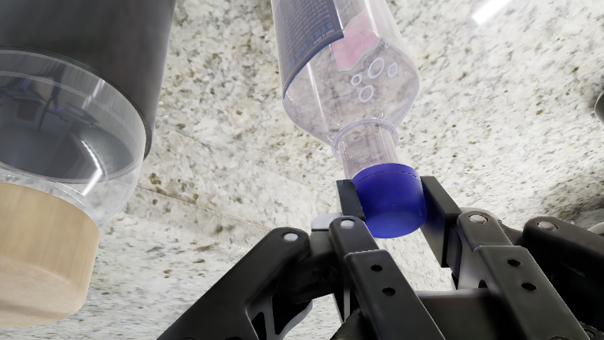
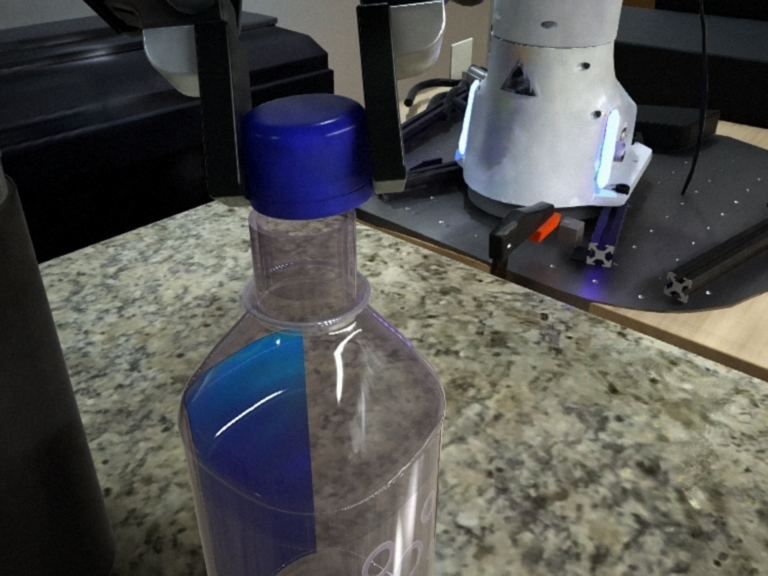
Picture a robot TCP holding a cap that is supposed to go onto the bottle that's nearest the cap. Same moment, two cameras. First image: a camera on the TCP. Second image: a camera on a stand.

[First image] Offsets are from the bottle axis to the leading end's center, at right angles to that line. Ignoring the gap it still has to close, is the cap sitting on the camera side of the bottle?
Yes
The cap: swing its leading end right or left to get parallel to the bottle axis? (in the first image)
Left
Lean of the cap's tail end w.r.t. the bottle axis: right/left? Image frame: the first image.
Left
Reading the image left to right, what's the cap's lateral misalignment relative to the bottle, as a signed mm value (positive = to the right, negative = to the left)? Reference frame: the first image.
+3.3 mm
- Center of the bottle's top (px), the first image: [374, 179]
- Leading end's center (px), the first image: [384, 184]
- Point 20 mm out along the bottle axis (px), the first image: [385, 218]
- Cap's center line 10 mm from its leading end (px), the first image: [387, 203]
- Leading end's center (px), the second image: [313, 192]
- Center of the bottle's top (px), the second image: [302, 215]
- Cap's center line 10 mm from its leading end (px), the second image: [307, 152]
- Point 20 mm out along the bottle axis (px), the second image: [297, 132]
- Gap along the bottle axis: 4.7 mm
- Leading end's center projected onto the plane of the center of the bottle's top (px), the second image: [314, 211]
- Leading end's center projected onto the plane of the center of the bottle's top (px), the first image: [381, 175]
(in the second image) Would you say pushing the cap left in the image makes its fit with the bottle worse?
No
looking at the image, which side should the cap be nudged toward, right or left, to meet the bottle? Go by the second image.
left
